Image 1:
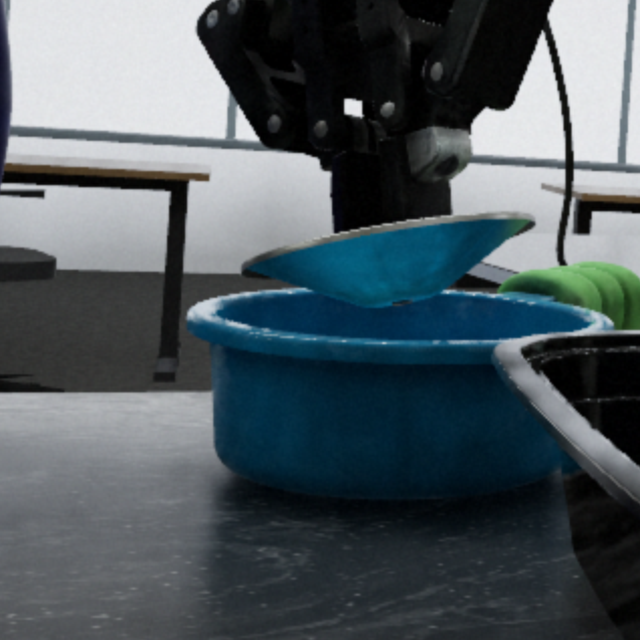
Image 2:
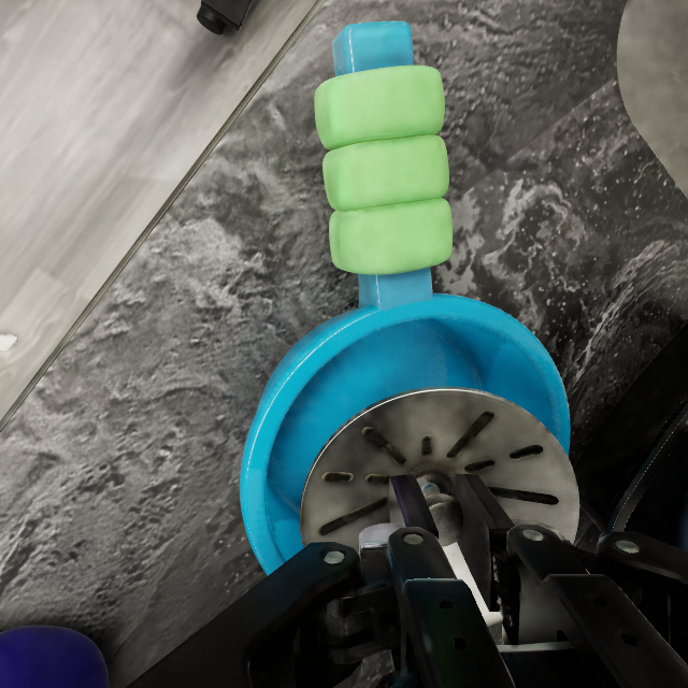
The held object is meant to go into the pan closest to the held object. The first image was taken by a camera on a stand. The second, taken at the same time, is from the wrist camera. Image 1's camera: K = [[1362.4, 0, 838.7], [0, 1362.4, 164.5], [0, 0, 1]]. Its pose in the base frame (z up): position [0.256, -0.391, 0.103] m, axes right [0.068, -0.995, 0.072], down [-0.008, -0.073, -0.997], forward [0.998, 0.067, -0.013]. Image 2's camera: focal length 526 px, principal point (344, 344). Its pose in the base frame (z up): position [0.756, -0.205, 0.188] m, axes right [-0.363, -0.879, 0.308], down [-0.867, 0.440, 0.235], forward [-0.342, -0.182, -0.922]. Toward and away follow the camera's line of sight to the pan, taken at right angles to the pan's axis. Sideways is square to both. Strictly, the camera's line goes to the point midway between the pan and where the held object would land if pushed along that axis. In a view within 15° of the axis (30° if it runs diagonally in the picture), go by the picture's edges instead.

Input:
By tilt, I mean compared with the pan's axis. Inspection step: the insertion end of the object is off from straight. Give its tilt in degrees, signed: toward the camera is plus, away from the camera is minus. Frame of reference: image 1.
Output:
12°
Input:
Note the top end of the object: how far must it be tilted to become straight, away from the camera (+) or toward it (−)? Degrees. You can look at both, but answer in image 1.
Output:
-12°
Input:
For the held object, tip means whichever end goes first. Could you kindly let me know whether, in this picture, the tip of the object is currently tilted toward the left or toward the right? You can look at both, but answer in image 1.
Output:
The tip is tilted toward the right.
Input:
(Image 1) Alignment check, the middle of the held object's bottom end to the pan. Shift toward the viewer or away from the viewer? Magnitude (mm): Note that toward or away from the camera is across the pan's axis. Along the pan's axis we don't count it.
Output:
Away, 3.6 mm
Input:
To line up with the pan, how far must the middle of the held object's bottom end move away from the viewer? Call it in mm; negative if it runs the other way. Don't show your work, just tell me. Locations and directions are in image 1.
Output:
3.6
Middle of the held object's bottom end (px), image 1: (402, 304)
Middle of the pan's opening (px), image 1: (410, 312)
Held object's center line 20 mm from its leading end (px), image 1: (391, 237)
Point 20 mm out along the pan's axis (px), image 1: (415, 244)
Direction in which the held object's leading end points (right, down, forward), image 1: [0.20, 0.97, -0.12]
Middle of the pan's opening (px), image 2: (423, 473)
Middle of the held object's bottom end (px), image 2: (429, 488)
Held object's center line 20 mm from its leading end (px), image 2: (440, 524)
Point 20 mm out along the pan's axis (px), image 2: (453, 504)
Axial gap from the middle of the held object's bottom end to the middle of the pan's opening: 2.8 mm
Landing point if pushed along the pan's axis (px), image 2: (425, 484)
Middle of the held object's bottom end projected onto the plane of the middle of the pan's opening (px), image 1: (402, 313)
